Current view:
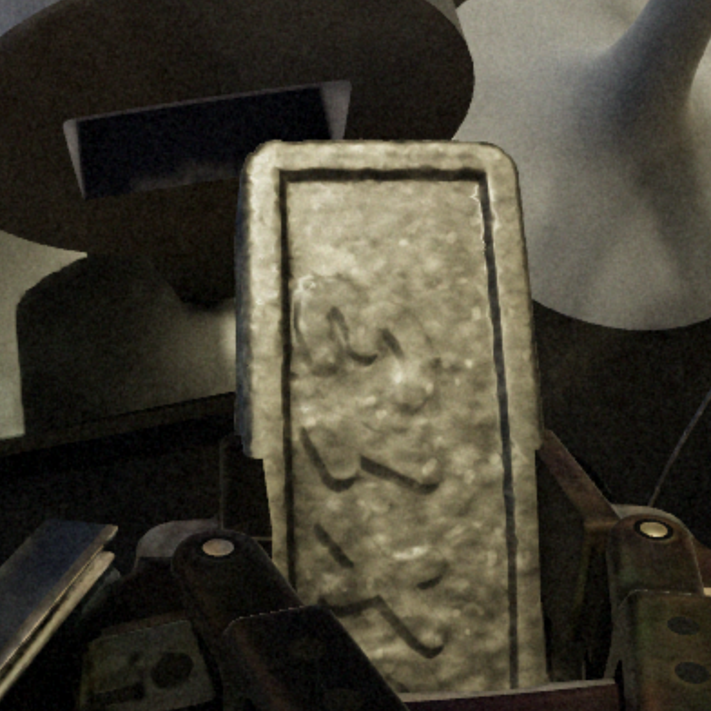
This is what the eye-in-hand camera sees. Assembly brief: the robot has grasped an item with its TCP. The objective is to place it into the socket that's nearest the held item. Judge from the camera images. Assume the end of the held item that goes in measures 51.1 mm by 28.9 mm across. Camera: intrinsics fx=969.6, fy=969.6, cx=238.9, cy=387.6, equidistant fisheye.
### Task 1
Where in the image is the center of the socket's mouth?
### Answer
(209, 142)
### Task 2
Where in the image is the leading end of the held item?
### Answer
(369, 164)
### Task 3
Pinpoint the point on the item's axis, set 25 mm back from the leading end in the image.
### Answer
(377, 290)
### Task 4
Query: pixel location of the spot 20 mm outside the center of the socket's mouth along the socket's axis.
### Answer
(224, 232)
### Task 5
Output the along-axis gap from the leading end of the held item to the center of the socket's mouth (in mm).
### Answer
11.9 mm
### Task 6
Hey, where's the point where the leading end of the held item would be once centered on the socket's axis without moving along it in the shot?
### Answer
(217, 194)
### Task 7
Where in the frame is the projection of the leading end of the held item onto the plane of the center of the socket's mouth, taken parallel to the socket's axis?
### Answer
(356, 112)
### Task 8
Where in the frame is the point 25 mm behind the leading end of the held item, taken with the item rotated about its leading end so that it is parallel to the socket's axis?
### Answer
(397, 284)
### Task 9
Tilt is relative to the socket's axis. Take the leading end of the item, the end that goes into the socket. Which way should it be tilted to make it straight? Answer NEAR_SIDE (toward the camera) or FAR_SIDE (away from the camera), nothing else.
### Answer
FAR_SIDE
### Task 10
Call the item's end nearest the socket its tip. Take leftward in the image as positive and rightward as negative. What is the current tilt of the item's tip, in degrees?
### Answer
-8°
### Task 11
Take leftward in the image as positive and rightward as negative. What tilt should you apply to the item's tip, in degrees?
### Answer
8°
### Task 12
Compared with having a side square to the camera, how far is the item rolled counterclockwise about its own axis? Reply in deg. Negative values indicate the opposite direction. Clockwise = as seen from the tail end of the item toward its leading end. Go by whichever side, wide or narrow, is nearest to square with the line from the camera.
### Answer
-10
